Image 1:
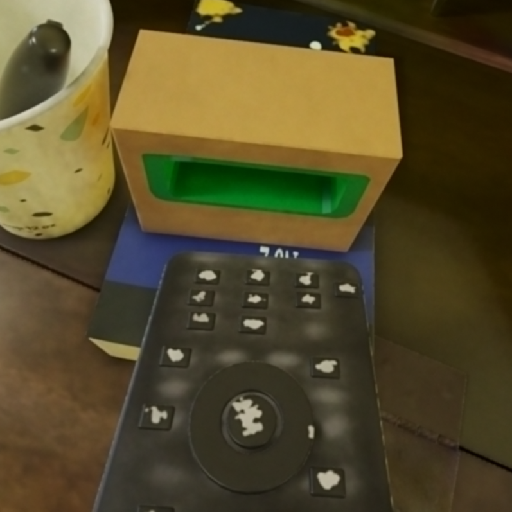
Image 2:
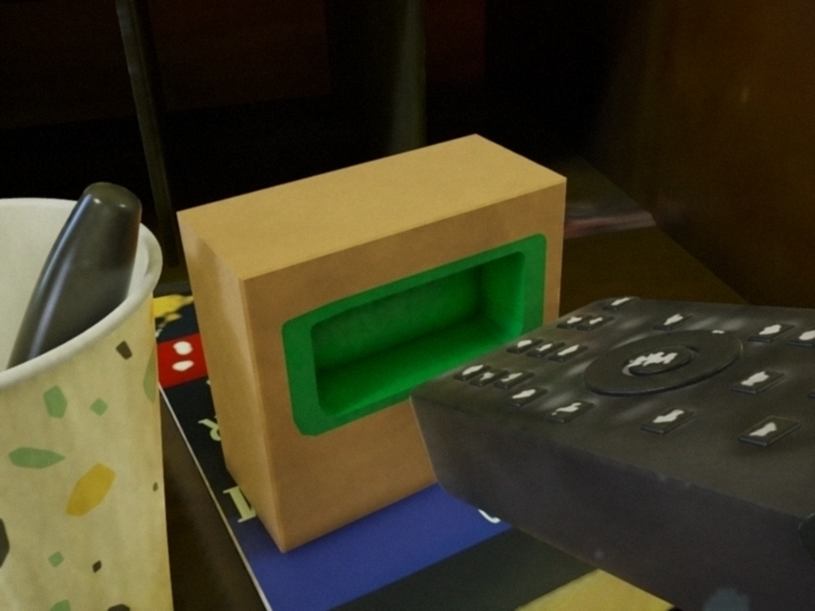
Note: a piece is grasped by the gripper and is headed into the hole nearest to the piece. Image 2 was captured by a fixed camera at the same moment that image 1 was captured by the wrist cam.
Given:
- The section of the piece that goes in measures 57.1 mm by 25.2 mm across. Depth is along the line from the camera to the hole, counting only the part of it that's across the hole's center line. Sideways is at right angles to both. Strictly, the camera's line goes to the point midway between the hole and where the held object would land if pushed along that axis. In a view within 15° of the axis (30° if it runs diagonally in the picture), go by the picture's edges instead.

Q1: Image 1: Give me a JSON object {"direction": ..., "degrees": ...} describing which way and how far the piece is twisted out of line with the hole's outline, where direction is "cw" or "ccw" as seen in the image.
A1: {"direction": "ccw", "degrees": 3.9}
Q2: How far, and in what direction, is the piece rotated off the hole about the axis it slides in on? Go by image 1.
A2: 3.9 degrees counterclockwise
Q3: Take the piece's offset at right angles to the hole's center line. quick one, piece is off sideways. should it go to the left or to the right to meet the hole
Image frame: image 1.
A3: to the left
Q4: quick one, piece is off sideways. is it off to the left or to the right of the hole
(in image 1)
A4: to the right
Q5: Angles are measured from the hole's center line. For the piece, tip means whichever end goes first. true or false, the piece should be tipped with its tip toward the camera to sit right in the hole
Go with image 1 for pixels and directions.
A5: true
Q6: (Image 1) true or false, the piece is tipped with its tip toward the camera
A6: false
